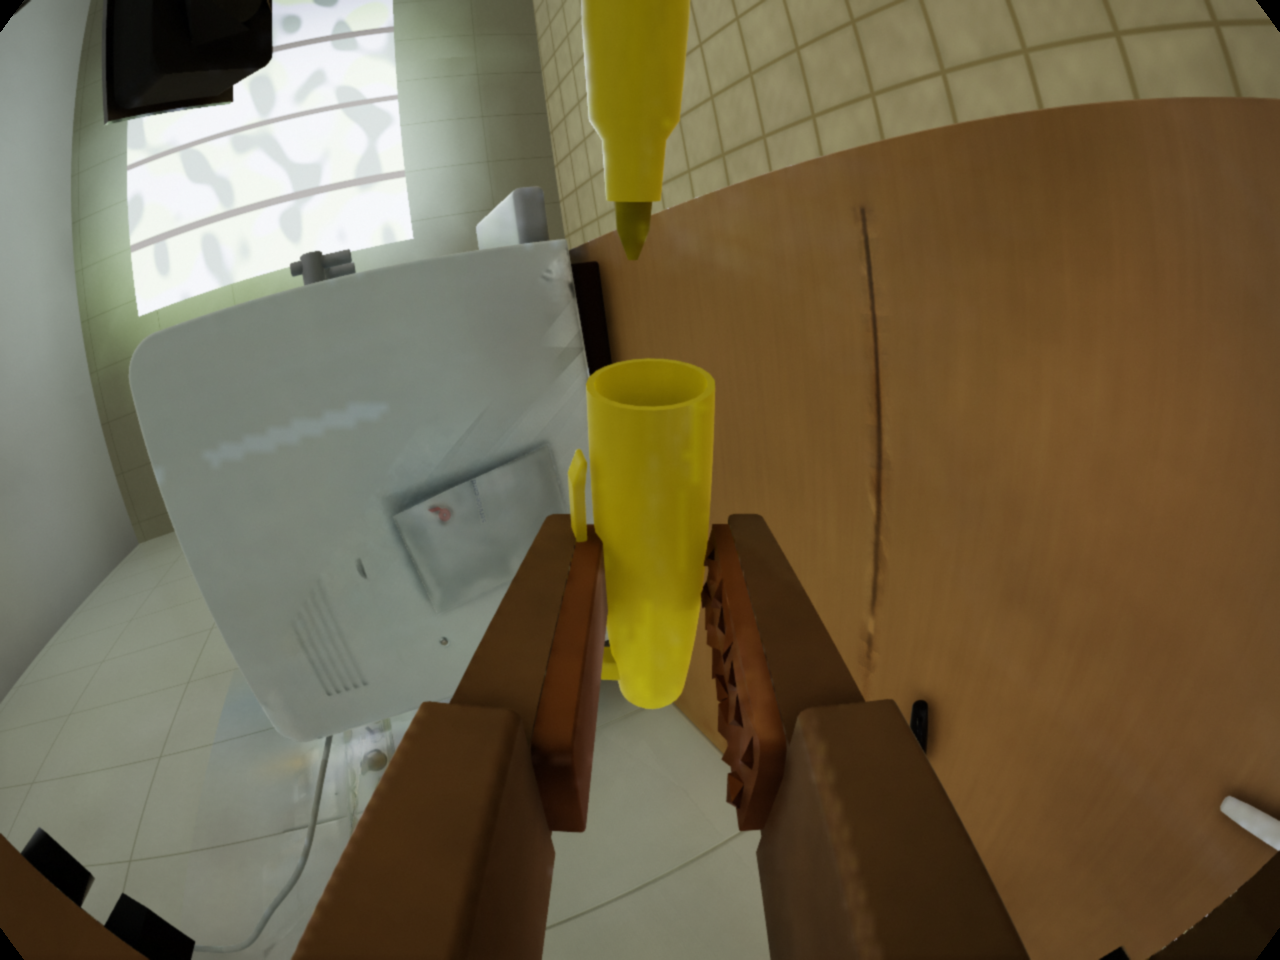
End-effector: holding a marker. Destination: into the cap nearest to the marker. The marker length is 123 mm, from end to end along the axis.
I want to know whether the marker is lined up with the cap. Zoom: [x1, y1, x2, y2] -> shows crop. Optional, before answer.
[310, 0, 880, 570]
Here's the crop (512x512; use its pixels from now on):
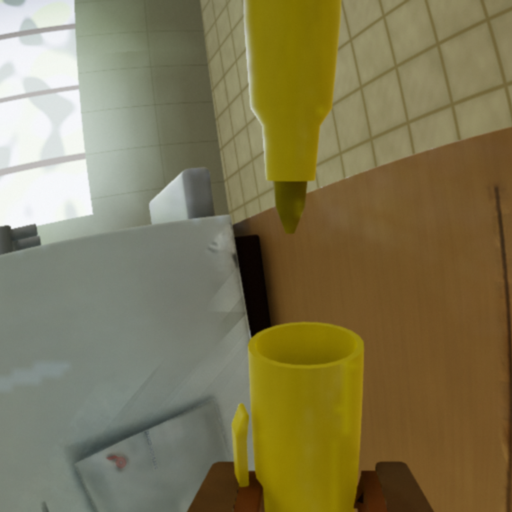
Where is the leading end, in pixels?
(290, 233)
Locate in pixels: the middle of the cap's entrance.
(305, 342)
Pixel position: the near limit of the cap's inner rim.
(307, 365)
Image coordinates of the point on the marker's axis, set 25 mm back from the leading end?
(292, 11)
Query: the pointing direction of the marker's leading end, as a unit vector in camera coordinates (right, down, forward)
[-0.01, 0.83, 0.55]
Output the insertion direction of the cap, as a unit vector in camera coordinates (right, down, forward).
[0.02, 0.83, 0.56]
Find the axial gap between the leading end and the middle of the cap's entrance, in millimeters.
12.1 mm
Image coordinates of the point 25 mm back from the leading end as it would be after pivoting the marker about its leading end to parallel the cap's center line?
(285, 11)
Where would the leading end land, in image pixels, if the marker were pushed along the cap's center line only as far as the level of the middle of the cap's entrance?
(292, 333)
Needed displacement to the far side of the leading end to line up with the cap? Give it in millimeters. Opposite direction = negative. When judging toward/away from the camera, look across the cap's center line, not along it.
-2.9
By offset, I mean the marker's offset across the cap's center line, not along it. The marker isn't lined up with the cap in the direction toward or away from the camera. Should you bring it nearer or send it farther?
Nearer
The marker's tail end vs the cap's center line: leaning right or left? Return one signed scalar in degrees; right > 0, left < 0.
2
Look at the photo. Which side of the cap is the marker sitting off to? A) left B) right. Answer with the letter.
A
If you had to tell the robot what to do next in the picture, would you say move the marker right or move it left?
I'd say move it right.
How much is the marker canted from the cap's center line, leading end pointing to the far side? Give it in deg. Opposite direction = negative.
0
